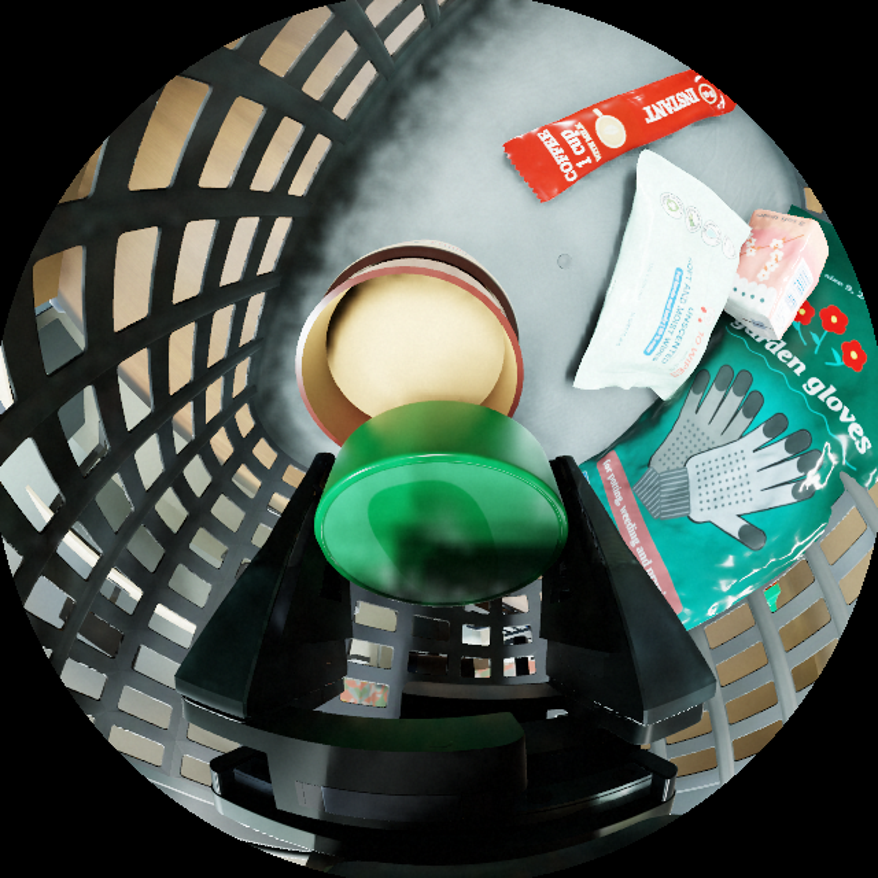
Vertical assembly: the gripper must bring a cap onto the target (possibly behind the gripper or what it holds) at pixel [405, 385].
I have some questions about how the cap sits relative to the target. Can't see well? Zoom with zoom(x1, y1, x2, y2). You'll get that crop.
zoom(230, 130, 690, 590)
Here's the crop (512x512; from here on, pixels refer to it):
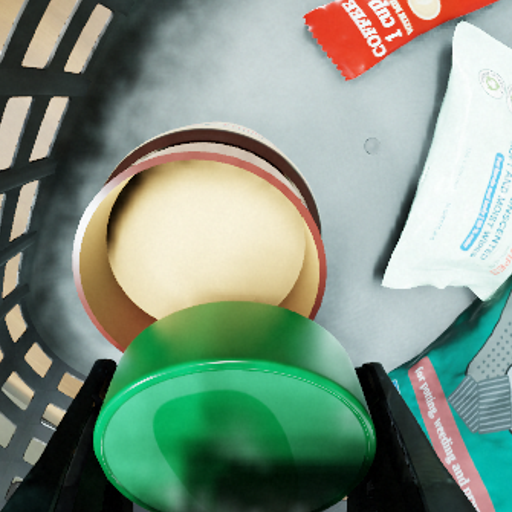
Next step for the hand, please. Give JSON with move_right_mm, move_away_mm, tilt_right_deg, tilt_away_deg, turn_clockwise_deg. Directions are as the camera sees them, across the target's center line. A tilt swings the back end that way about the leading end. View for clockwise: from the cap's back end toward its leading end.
{"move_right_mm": -12.4, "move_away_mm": -33.8, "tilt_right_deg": 0, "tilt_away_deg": 4, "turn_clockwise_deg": 0}
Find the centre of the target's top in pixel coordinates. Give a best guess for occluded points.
(195, 284)
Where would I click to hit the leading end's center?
(235, 411)
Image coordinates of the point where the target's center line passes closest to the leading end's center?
(191, 300)
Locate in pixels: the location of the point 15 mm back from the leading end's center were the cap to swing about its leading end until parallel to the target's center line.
(234, 457)
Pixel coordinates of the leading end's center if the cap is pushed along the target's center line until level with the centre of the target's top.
(235, 392)
